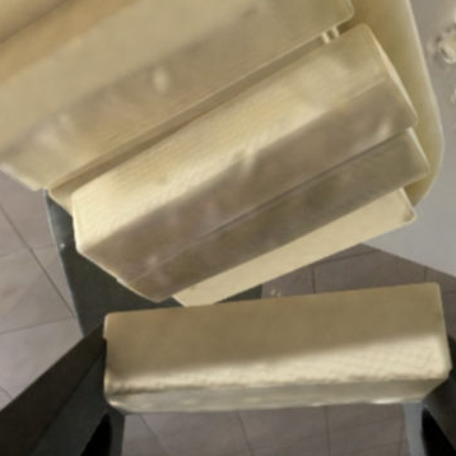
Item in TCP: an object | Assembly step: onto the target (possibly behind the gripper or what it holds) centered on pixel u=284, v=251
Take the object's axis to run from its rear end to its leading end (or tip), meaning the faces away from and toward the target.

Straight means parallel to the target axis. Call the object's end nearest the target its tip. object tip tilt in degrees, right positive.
11

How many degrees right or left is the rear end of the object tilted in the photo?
11° left.

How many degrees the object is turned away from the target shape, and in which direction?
11° clockwise

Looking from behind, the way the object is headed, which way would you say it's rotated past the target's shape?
Clockwise.

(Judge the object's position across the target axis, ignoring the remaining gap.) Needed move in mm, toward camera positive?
-12.5 mm

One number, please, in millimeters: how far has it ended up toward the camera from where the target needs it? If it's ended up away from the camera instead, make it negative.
+12.5 mm

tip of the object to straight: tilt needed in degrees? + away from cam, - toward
+10°

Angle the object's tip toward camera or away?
away

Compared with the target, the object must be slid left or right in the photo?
Right

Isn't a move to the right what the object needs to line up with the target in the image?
Yes
